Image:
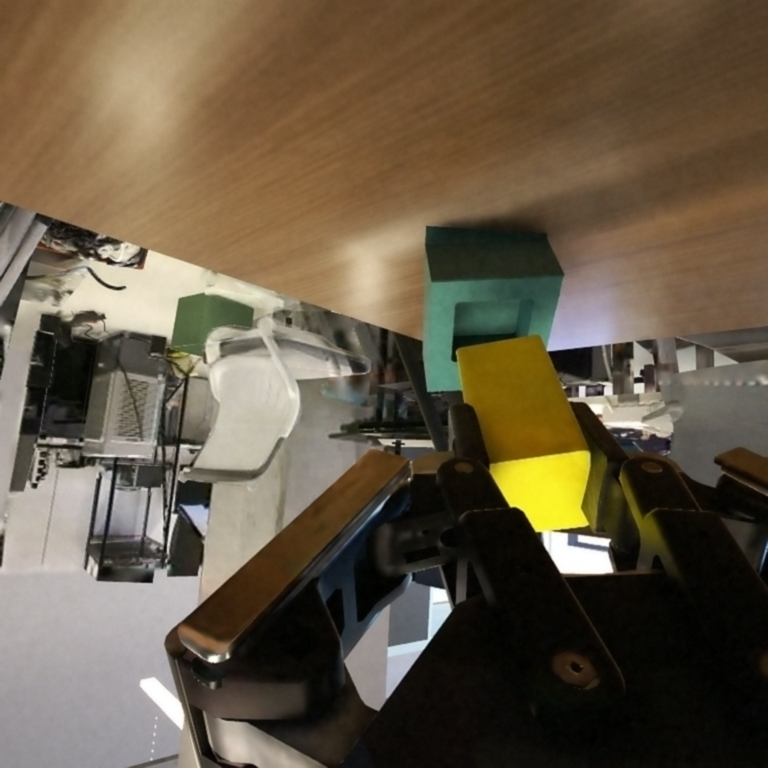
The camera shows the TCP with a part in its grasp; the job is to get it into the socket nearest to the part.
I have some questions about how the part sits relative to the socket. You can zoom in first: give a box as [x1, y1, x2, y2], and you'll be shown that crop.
[330, 200, 720, 590]
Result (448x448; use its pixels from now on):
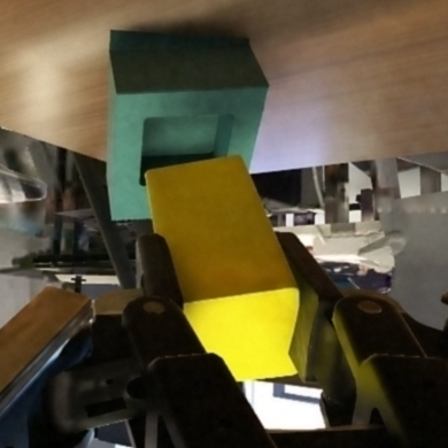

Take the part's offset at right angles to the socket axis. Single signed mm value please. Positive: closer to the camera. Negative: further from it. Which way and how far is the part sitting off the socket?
5

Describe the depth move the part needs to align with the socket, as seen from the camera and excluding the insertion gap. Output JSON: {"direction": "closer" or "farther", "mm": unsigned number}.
{"direction": "farther", "mm": 5}

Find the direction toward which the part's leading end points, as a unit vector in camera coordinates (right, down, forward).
[0.02, -0.57, 0.82]

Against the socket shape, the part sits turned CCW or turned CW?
CCW

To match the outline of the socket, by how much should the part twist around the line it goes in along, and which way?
Clockwise, 10°.

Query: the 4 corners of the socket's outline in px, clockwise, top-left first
(143,117), (235,113), (221,182), (138,186)

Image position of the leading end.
(196,201)

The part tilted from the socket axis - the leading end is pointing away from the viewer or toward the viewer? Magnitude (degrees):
away, 10°

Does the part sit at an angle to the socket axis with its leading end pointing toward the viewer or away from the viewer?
away

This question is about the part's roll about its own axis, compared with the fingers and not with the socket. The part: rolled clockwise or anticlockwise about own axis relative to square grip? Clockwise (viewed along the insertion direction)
anticlockwise

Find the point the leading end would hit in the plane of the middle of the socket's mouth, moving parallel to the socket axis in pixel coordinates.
(180,141)

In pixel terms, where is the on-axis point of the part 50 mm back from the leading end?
(229,314)

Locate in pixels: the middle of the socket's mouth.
(184,151)

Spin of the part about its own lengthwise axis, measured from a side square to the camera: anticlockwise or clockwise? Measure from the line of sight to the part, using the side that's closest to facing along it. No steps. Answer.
clockwise

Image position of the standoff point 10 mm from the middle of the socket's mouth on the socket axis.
(189,170)

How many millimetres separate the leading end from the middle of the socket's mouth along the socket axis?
30 mm

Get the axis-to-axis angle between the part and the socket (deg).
10°
